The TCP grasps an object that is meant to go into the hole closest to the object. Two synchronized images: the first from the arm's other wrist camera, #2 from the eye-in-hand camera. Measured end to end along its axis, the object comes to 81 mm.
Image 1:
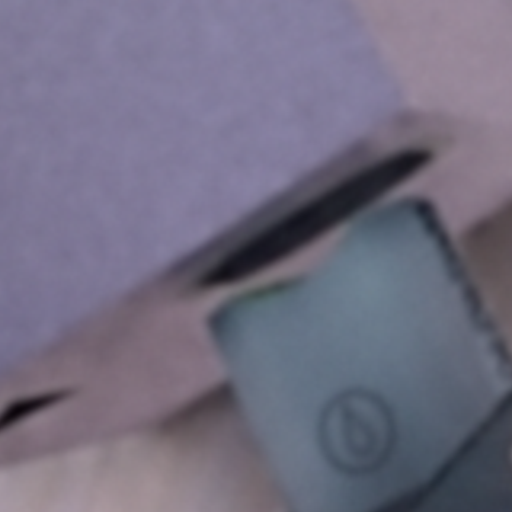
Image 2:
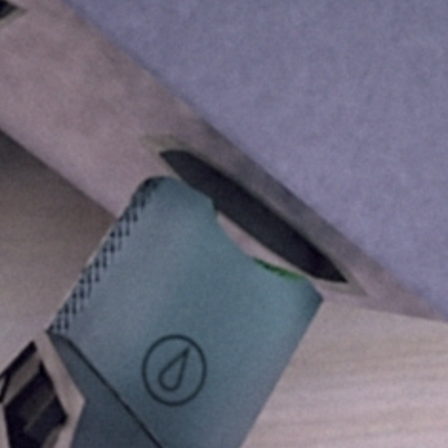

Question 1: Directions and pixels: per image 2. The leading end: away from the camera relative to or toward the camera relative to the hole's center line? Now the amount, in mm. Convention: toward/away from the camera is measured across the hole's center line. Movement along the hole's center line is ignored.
1.6 mm toward
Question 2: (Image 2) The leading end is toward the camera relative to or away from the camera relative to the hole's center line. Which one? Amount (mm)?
1.6 mm toward
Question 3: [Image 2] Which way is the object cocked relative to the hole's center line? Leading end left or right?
left
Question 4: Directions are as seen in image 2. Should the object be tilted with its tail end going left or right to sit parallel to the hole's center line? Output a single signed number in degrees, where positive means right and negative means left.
-1.9
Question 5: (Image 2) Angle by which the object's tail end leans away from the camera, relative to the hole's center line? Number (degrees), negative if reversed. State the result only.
-5.1
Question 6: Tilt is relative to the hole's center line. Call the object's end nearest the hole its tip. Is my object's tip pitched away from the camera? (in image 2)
Yes.
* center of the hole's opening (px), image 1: [316, 220]
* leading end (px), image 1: [319, 261]
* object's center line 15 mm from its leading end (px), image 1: [387, 403]
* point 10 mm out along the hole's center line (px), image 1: [365, 311]
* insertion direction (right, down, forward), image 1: [-0.48, -0.86, 0.20]
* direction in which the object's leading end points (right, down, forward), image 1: [-0.44, -0.85, 0.28]
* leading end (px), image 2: [232, 241]
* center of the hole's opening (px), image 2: [253, 218]
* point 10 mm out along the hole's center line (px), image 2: [206, 292]
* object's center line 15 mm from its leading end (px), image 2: [164, 354]
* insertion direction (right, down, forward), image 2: [0.55, -0.83, 0.09]
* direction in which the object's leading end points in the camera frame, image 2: [0.52, -0.84, 0.18]
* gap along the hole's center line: 3.8 mm
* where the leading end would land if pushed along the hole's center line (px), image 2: [251, 212]
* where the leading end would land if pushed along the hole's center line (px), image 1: [300, 226]
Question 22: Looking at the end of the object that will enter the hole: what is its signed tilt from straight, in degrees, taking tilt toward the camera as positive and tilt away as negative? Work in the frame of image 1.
-4.9°
